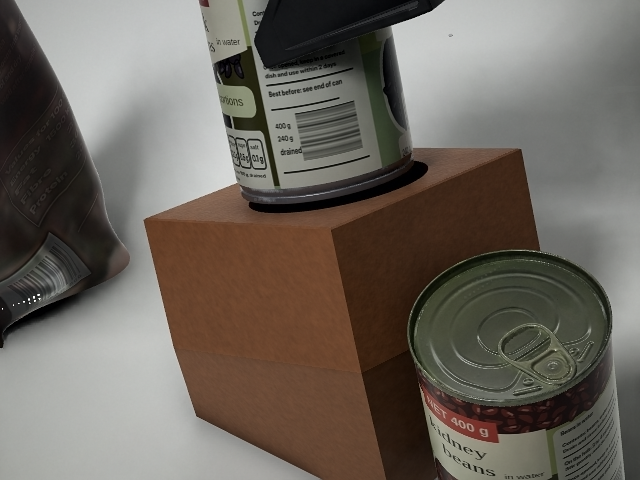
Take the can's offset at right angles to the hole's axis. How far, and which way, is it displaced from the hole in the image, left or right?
3.5 mm left

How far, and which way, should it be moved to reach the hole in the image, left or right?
3.5 mm right

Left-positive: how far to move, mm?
-3.5 mm

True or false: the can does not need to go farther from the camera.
True

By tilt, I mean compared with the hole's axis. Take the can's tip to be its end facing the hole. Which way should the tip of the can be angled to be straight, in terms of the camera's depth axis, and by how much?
Toward the camera, 2°

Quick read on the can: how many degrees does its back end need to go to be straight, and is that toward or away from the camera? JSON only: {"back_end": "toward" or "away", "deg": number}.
{"back_end": "away", "deg": 2}

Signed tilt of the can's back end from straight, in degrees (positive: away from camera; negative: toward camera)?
-2°
